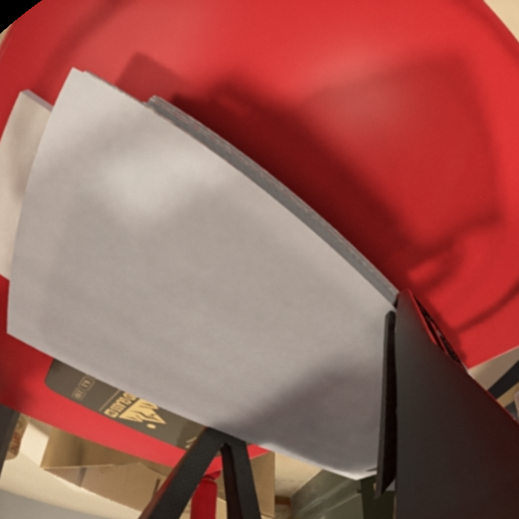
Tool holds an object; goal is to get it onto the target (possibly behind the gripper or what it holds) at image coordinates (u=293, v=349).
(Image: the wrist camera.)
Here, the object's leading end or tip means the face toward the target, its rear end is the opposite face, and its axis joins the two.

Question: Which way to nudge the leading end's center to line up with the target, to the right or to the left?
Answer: Left
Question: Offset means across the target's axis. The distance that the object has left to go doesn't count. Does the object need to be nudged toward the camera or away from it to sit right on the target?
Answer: Away from it
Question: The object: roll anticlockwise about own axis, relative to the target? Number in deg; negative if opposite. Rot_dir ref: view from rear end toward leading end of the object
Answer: -1
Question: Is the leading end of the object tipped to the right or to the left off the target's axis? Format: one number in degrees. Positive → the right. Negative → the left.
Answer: 1
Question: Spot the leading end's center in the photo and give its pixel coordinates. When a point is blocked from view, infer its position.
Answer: (294, 390)
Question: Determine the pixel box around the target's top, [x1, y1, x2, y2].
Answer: [56, 108, 461, 438]
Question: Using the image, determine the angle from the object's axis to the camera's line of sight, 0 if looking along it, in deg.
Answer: 57°
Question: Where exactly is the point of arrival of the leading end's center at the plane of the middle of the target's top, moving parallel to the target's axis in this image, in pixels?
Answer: (295, 334)
